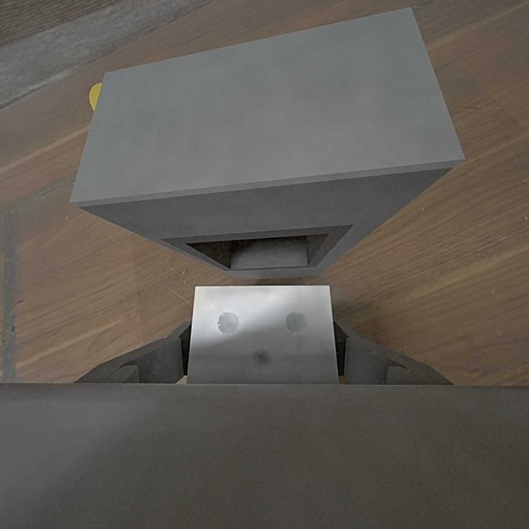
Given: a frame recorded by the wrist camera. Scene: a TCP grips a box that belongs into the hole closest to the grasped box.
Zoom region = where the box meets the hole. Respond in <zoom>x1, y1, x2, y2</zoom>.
<zoom>170, 150, 430, 410</zoom>
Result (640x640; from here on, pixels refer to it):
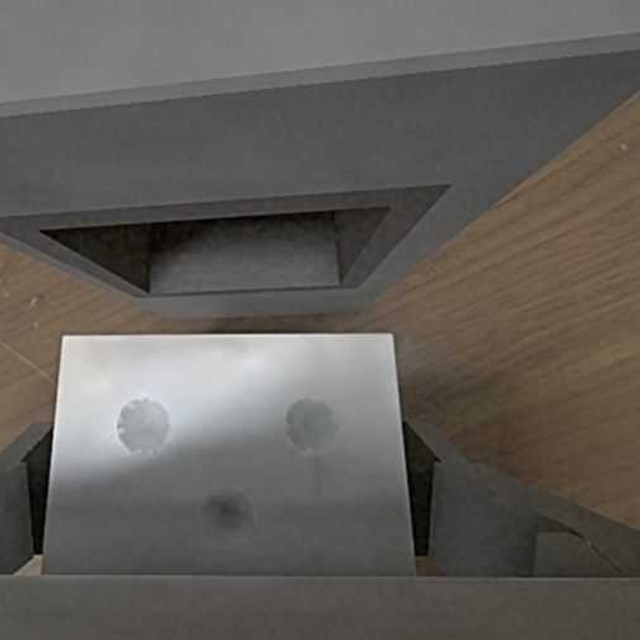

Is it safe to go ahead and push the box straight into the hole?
No. Twist the box 6.5° counterclockwise, as seen from its tail end. Then guide it straight in.
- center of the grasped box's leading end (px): [230, 345]
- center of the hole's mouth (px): [229, 264]
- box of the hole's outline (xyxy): [36, 205, 392, 293]
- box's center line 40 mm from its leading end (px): [230, 545]
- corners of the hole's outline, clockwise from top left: [36, 230], [392, 205], [340, 285], [149, 293]
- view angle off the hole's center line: 74.8°
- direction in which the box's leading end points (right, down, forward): [0.00, -0.97, 0.23]
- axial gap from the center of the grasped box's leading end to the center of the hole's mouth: 18.7 mm
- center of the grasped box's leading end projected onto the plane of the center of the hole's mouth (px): [228, 265]
